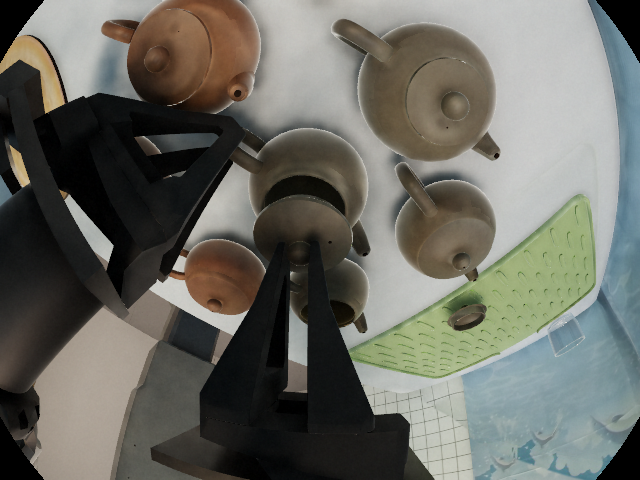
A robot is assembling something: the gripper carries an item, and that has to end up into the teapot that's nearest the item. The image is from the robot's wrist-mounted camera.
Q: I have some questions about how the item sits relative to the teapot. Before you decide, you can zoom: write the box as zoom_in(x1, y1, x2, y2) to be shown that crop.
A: zoom_in(250, 130, 390, 270)
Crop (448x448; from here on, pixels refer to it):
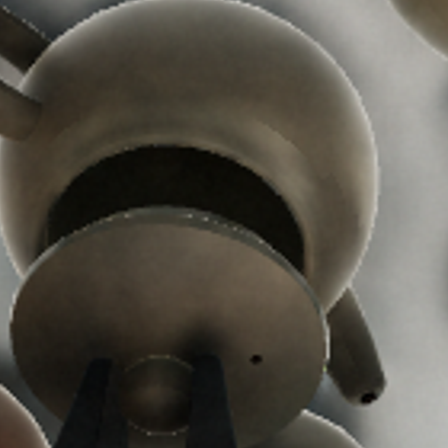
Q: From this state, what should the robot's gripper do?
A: Shift the item 1.0 mm to the left and 3.9 mm toward the viewer. Then slide it straight in.
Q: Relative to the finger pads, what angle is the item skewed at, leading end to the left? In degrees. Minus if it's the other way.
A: 0
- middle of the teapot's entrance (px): (173, 262)
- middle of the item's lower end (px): (172, 312)
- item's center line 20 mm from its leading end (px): (160, 399)
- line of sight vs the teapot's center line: 36 degrees
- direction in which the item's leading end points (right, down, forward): [0.04, -0.68, 0.73]
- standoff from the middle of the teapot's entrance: 8.9 mm
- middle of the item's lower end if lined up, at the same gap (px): (168, 293)
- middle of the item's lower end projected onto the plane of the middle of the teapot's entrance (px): (176, 281)
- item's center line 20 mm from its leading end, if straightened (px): (160, 396)
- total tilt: 1 degree
